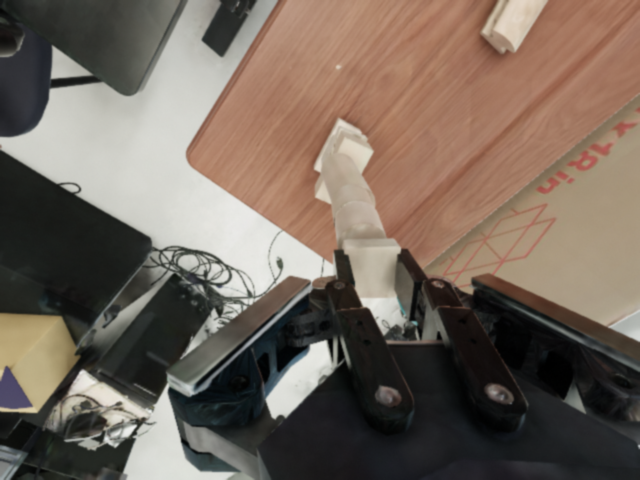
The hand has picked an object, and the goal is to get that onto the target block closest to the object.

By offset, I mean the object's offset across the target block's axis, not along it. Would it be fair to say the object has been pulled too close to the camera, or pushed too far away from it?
pushed

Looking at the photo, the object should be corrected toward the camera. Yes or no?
Yes

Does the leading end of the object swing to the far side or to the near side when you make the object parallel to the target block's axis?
Near side

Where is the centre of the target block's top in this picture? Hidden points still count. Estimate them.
(362, 245)

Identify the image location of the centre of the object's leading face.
(367, 263)

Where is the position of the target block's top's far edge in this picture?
(367, 265)

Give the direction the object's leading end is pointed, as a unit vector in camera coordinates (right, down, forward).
[-0.01, -0.32, 0.95]

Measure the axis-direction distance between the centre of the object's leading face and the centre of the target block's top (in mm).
4.6

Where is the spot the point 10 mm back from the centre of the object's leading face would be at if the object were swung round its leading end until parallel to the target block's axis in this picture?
(370, 273)

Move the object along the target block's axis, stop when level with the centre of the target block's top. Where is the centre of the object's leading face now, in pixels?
(366, 258)
